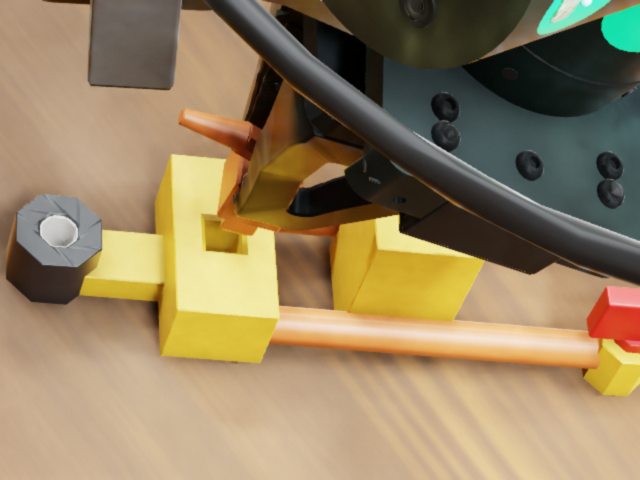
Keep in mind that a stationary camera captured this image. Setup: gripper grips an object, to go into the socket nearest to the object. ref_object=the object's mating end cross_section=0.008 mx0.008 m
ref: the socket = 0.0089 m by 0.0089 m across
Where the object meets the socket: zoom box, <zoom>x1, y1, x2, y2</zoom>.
<zoom>180, 170, 280, 270</zoom>
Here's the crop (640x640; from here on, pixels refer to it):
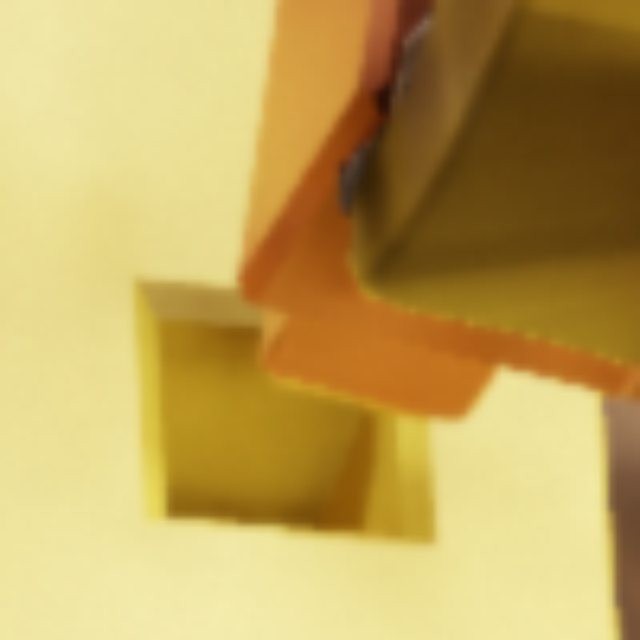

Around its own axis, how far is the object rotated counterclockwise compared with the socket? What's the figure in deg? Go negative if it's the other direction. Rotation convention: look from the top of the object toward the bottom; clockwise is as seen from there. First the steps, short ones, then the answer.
Across its bottom, its midline runs from (264, 313) to (443, 357)
Matched to the socket, that would run from (263, 324) to (444, 346)
So it's rolled about 8° clockwise
=> -8

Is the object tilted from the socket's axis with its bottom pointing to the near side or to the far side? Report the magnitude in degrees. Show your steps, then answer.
If it were straight, the object would be seen about 37° from end-on
It's seen about 31° from end-on
Its top leans 37 - 31 = 6° to the near side, so its bottom points to the far side
=> 6° to the far side

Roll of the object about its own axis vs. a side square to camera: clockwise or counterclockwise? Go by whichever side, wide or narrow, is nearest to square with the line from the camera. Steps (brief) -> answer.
Across its bottom, its midline runs from (264, 313) to (443, 357)
Square to the camera, that would run from (274, 284) to (433, 386)
So it's rolled about 22° counterclockwise
=> counterclockwise

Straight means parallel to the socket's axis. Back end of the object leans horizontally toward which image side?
Right

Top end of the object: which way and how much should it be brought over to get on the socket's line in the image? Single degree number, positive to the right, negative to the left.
-6°

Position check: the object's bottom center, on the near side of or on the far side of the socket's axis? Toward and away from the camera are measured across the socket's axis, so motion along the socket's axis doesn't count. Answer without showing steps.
far side

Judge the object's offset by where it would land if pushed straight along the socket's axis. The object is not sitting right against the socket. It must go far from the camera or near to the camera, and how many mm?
Near to the camera, by 1.3 mm.

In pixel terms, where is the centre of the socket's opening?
(284, 412)

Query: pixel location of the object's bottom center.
(354, 335)

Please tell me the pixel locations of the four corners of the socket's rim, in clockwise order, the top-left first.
(149, 292), (407, 315), (420, 533), (160, 511)

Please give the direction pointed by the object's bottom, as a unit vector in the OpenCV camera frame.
[-0.31, 0.43, 0.85]

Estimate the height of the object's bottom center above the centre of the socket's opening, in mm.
4.1

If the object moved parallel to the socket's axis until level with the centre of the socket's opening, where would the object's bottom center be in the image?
(329, 399)
